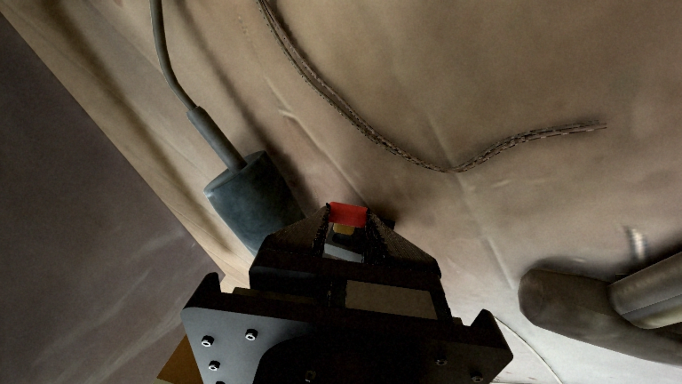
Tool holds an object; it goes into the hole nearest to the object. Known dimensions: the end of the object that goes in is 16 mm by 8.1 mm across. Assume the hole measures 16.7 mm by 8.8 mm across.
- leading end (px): (343, 230)
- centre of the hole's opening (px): (342, 239)
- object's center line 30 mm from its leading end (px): (348, 209)
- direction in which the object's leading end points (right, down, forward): [-0.11, 0.59, 0.80]
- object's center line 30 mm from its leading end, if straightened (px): (343, 206)
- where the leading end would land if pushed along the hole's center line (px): (343, 237)
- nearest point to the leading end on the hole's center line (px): (342, 232)
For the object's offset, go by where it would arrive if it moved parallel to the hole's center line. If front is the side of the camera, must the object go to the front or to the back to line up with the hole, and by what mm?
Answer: To the front, 2 mm.
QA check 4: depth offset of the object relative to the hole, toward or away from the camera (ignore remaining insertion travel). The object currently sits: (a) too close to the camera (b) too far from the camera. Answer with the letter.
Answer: b
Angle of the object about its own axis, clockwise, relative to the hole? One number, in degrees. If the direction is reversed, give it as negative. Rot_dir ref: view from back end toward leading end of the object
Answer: -11.8
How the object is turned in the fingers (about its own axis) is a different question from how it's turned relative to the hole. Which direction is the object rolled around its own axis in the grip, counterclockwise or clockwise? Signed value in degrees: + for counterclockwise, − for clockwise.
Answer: -2.0
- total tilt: 7.7 degrees
